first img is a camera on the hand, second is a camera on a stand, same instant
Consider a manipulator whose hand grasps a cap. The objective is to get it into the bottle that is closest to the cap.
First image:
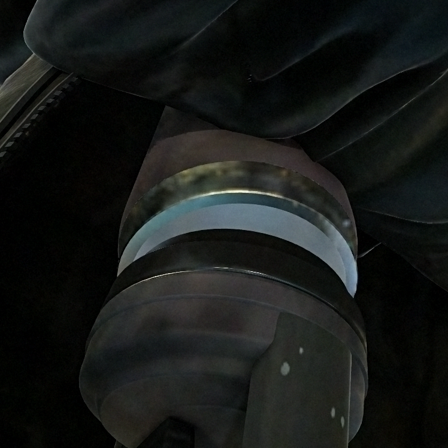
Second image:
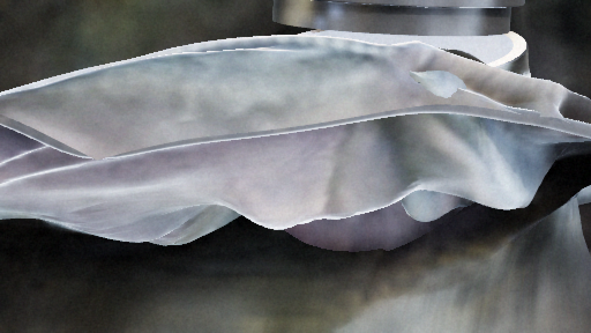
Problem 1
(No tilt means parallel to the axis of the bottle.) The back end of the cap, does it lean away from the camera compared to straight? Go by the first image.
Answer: Yes
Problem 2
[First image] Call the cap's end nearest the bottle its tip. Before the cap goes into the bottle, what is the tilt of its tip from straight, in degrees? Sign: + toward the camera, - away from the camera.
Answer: +6°
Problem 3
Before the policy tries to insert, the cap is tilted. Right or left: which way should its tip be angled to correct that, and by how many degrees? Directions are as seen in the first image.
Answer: Left, 8 degrees
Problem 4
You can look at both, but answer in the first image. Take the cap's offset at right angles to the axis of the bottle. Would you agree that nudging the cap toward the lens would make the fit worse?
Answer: No
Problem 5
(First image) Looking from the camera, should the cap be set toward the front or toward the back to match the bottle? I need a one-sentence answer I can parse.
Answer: It should be set toward the front.
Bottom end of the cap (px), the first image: (241, 308)
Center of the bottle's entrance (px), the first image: (240, 290)
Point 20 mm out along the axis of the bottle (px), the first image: (239, 340)
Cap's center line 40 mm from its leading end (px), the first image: (215, 440)
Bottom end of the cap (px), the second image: (390, 25)
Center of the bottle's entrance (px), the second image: (393, 49)
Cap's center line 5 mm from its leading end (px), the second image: (391, 8)
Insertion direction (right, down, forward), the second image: [0.06, 0.95, 0.30]
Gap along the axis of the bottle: 7.0 mm
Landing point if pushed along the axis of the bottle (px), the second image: (391, 48)
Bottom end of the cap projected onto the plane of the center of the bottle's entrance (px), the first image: (241, 292)
